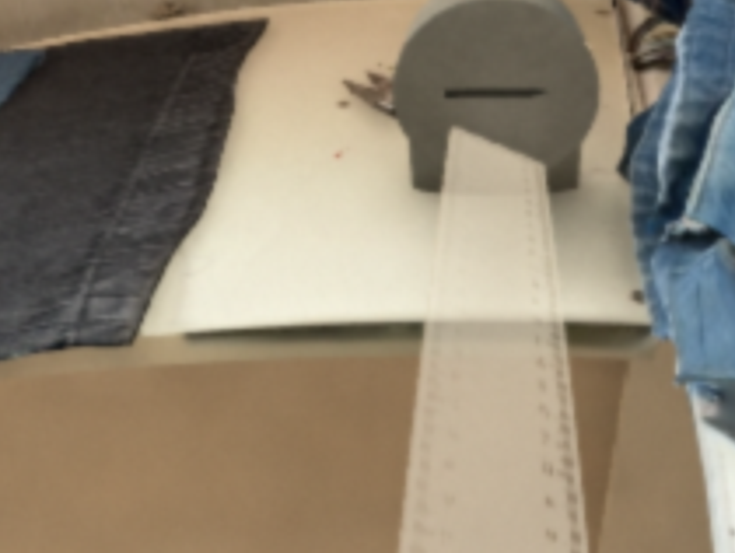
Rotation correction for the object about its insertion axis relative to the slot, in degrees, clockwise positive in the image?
-25

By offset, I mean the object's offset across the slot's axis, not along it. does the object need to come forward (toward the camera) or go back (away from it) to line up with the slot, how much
forward, 18.6 mm

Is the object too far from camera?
Yes

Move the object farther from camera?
No
